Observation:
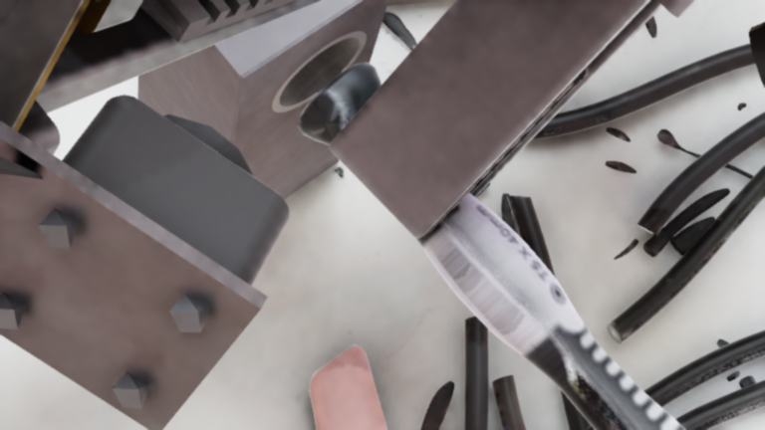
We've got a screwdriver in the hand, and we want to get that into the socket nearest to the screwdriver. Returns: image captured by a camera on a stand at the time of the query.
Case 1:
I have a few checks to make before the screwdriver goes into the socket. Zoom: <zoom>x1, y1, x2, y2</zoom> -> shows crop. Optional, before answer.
<zoom>180, 0, 570, 390</zoom>
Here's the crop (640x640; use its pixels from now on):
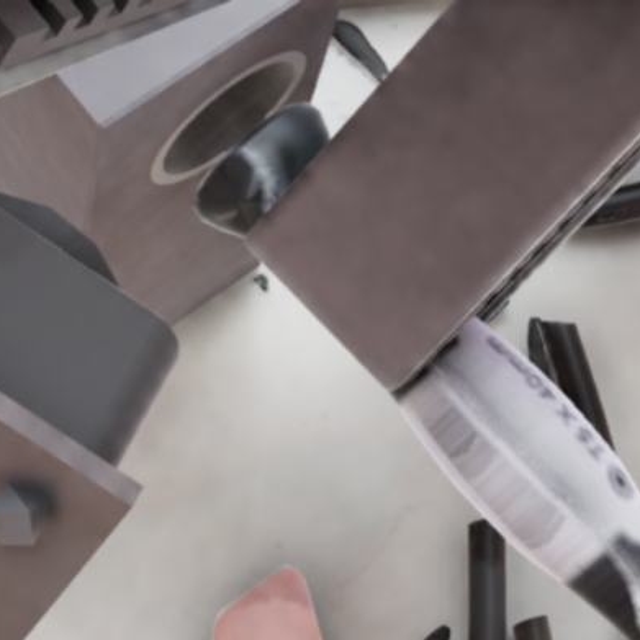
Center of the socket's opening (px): (229, 118)
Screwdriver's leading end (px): (244, 147)
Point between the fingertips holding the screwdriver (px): (358, 291)
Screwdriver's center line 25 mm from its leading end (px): (391, 307)
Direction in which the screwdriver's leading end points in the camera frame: [-0.67, -0.73, 0.10]
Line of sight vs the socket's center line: 74°
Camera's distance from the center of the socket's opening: 31.4 cm
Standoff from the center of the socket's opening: 5 mm
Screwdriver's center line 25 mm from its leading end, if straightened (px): (381, 311)
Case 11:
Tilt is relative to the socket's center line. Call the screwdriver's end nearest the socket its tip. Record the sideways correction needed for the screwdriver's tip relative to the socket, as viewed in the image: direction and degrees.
Right, 3°
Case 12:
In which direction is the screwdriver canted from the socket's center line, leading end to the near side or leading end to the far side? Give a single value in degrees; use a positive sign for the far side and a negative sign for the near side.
-6
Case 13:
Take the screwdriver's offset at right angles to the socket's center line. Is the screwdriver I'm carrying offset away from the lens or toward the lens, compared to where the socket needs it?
It's offset toward the lens.
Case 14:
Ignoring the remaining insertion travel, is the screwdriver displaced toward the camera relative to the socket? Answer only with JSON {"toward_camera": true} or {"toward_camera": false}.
{"toward_camera": true}
